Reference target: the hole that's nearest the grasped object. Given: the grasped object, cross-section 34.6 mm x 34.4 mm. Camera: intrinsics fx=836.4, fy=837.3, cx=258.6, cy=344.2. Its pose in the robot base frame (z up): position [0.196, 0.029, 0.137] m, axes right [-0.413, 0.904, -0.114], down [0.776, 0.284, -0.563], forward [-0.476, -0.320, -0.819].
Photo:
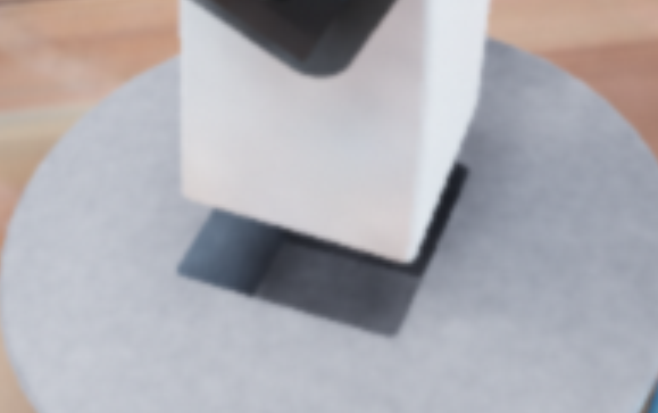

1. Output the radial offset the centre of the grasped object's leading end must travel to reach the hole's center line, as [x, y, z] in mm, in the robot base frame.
[5.4, 0.3, 0.0]
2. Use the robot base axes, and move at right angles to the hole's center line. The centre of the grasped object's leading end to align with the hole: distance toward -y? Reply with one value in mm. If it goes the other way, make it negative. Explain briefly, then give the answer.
Move to the right ≈ -2.0 mm, along [-0.41, 0.91, 0.00]
Move away from the viewer ≈ -5.0 mm, along [-0.91, -0.41, 0.00]
y: -2.0 × 0.91 + -5.0 × -0.41 = 0.2 mm
So: -0.2
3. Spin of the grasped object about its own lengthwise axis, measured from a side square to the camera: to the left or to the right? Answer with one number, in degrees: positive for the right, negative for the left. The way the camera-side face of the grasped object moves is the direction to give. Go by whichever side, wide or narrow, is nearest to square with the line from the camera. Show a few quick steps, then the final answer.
Across its lower end, its midline runs from (227, 120) to (447, 179)
Square to the camera, that would run from (218, 144) to (452, 153)
So it's rolled about 17° to the left
So: -17
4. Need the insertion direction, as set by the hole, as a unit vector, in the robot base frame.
[0.00, 0.00, -1.00]
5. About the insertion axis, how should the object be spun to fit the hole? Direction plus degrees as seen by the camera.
CW 2°
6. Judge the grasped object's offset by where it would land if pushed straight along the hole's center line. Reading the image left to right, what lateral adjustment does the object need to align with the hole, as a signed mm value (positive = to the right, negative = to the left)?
-2.0 mm
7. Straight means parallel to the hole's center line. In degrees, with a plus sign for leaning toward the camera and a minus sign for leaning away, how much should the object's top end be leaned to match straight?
-3°
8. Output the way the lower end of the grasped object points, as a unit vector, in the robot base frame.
[-0.01, -0.09, -1.00]
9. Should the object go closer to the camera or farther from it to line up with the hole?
Closer
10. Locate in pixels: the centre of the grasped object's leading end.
(334, 148)
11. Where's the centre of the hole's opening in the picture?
(325, 219)
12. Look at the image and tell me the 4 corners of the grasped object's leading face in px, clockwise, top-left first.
(269, 49), (478, 100), (412, 268), (179, 199)
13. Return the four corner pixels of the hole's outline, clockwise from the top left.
(267, 121), (471, 166), (396, 339), (172, 273)
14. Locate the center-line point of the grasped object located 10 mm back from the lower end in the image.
(337, 96)
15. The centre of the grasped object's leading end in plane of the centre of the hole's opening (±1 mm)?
no
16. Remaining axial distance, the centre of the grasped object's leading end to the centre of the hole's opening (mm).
9.6 mm
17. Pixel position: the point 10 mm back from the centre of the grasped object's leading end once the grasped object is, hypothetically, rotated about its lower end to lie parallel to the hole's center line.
(331, 94)
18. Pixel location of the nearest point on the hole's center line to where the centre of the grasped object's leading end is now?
(322, 173)
